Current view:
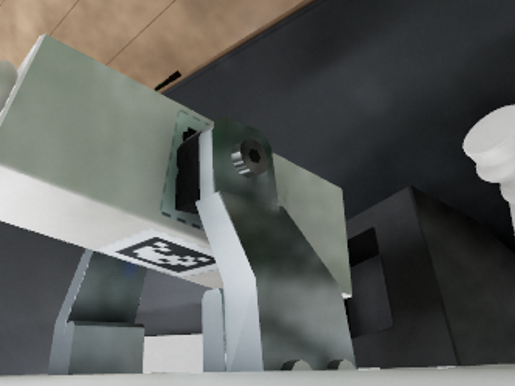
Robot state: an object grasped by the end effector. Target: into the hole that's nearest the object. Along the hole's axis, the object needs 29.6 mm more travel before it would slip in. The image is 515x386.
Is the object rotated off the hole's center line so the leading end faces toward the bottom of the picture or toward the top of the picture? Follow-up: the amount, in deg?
Up, 1°

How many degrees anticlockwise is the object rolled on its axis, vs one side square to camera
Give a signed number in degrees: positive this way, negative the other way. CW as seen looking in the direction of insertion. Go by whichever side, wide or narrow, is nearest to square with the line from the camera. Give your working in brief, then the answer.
Across its leading end, its midline runs from [305, 200] to [309, 303]
Square to the camera, that would run from [321, 200] to [291, 299]
So it's rolled about 26° anticlockwise
Final answer: 26

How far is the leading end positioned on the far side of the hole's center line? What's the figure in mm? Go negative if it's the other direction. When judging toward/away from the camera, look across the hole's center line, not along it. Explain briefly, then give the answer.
Leading end at [307, 248], hole at [347, 286]
Gap along the axis ≈ 29.6 mm
Pushed straight in, it lands at [378, 280]
Its miss has a component of 28.0 px nearer to the camera
Scale that way ≈ 2.2 px/mm
Offset = 28.0 / 2.2 = 12.7 mm
Final answer: -12.7

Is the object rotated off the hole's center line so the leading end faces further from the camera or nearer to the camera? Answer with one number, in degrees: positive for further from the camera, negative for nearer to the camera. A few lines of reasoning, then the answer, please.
If it were straight, the object would be seen about 55° from end-on
It's seen about 45° from end-on
Its tail end leans 55 - 45 = 10° nearer to the camera, so its leading end points further from the camera
Final answer: 10

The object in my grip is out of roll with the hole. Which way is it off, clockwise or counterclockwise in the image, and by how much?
Clockwise, by 8°.
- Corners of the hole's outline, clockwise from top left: [313, 257], [374, 225], [393, 326], [320, 349]
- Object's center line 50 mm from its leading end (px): [178, 194]
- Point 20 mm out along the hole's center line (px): [302, 267]
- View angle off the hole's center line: 49°
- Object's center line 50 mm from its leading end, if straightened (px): [168, 186]
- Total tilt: 10°
